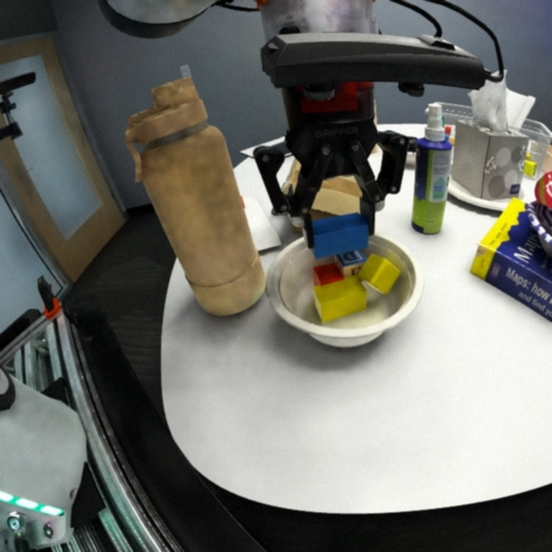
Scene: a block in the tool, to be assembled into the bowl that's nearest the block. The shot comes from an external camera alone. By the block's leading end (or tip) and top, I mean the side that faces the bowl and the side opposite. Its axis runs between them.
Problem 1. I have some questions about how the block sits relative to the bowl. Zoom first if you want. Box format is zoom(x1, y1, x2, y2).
zoom(210, 120, 460, 370)
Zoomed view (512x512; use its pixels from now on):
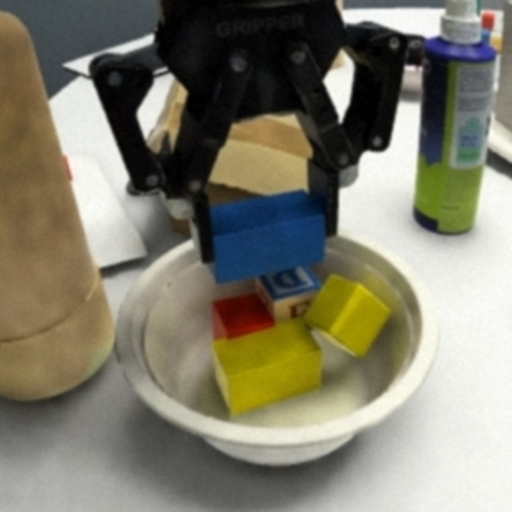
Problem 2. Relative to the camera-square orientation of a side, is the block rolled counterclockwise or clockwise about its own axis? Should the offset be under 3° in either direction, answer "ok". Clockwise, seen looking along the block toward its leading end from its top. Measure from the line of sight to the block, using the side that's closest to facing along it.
counterclockwise
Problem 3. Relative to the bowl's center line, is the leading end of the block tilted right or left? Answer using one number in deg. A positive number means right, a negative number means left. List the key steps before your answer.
Leading end at (262, 258)
20 mm back along its center line: (262, 225)
If it were straight, that would be at (260, 226)
The difference has a component of 1.9 px right
At about 1.99 px/mm, that's 1.9 / 1.99 = 1.0 mm
Its top leans asin(1.0 / 20) = 3° that way, so its leading end points left
So: -3
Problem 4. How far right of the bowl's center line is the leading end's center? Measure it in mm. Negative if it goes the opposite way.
-5.6
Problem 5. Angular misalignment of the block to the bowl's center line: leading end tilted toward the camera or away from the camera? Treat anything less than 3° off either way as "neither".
neither
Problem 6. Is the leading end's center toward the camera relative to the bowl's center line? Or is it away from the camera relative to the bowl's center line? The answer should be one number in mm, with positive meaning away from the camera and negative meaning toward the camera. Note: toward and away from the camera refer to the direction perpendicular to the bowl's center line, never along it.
36.6
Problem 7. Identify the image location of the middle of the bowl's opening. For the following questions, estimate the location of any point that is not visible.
(276, 309)
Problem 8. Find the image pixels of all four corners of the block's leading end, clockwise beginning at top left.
(201, 255), (302, 234), (324, 262), (216, 286)
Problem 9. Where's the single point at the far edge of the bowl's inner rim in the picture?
(270, 227)
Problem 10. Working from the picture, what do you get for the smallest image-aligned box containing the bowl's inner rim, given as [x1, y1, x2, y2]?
[132, 227, 421, 426]
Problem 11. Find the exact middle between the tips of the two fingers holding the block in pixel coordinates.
(266, 249)
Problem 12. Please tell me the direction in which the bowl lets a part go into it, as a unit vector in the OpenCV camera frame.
[0.19, 0.74, 0.65]
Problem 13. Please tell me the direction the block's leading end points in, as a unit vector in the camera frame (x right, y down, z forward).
[0.14, 0.75, 0.64]
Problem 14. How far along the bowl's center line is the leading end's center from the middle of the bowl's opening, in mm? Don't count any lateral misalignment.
3.1 mm
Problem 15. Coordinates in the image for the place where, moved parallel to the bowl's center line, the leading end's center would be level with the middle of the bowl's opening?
(262, 263)
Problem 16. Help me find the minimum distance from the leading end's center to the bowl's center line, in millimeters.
37.0
